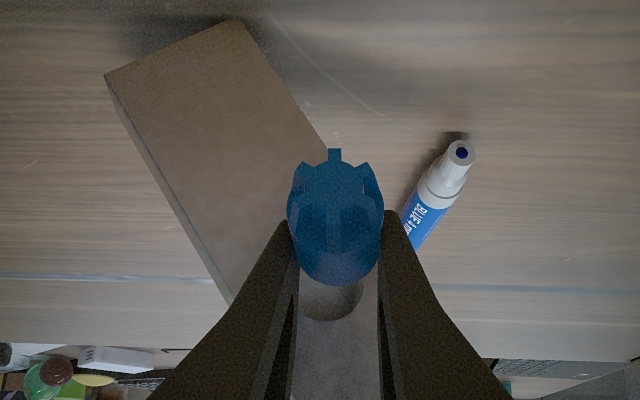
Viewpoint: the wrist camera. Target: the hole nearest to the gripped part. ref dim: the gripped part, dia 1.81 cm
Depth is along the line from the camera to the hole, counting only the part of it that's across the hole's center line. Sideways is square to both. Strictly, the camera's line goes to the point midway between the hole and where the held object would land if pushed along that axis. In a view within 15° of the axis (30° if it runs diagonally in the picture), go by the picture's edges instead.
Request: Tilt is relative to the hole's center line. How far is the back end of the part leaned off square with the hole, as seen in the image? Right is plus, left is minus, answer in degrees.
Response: -9°
